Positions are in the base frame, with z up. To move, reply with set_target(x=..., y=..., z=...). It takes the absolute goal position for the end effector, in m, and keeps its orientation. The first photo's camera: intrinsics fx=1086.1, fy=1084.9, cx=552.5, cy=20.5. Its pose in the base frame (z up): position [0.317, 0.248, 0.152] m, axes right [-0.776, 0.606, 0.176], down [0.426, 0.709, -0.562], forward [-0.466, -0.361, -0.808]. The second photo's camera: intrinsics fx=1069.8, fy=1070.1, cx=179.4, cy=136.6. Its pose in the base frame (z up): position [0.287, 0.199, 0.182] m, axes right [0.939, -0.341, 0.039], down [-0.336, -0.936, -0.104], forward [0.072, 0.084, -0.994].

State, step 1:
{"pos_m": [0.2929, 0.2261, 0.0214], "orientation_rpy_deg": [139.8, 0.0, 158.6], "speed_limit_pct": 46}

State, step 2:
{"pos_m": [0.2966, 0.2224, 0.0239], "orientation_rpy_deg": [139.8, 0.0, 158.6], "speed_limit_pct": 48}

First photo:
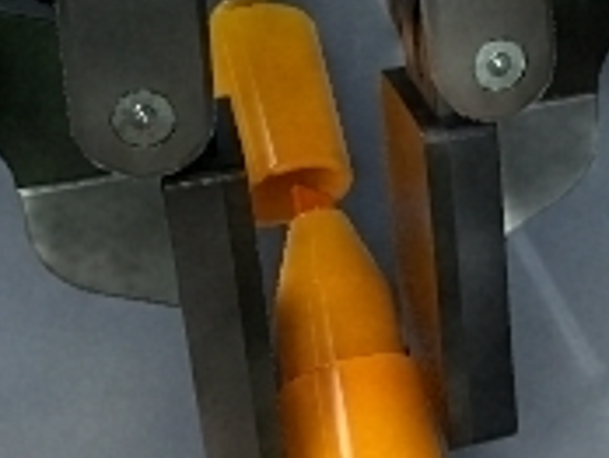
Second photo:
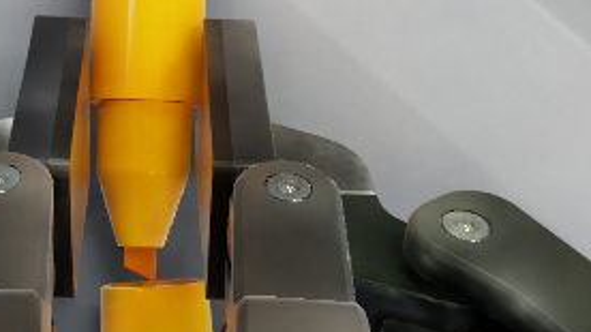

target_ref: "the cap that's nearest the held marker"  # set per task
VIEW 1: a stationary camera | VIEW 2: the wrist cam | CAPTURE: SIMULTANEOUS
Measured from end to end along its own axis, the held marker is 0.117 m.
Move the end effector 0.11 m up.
set_target(x=0.2966, y=0.2224, z=0.1339)
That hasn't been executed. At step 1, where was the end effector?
[0.2929, 0.2261, 0.0214]
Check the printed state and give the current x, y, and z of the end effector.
[0.2966, 0.2224, 0.0239]
